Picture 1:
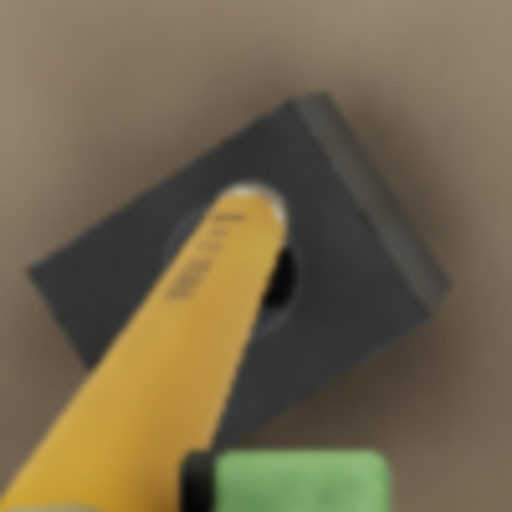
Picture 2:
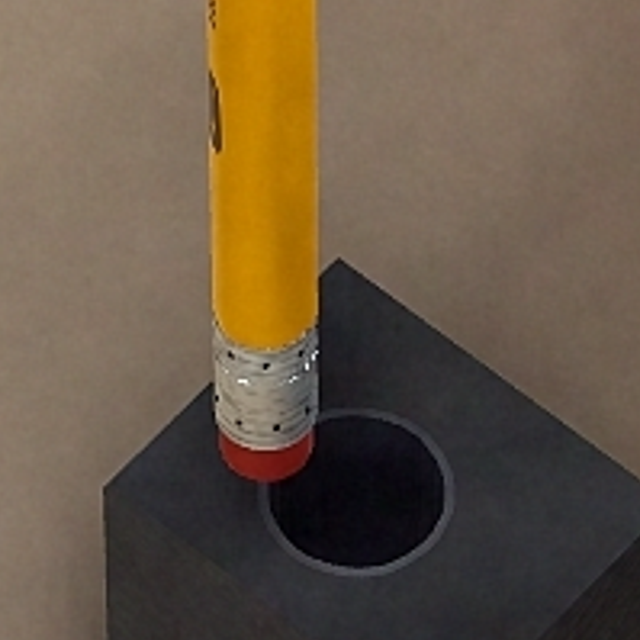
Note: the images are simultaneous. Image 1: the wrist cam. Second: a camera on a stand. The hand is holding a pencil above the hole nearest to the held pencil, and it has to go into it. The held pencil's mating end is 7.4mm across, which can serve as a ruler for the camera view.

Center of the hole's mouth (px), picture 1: x=232, y=272
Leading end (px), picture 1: x=252, y=216
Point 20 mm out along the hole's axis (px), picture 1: x=201, y=292
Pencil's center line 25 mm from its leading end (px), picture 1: x=238, y=241
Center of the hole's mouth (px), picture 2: x=356, y=491
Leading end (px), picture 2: x=266, y=447
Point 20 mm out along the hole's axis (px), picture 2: x=359, y=347
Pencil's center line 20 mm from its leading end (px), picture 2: x=264, y=280
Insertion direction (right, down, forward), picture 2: [0.03, 0.49, 0.87]
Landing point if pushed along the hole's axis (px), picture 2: x=266, y=480
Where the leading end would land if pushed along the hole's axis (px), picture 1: x=258, y=212
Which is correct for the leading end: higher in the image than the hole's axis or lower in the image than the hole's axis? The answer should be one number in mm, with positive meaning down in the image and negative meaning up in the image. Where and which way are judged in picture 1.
-6.0
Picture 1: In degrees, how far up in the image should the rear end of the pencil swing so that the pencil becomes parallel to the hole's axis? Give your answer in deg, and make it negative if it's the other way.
1
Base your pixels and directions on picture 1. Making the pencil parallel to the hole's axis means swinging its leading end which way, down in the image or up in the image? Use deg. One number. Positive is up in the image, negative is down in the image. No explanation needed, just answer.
-1
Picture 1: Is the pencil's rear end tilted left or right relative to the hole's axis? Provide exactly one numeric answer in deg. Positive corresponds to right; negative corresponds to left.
5
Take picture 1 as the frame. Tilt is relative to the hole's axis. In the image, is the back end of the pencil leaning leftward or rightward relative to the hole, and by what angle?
Rightward, 5°
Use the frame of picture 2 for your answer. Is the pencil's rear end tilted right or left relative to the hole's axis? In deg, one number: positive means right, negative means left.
-1
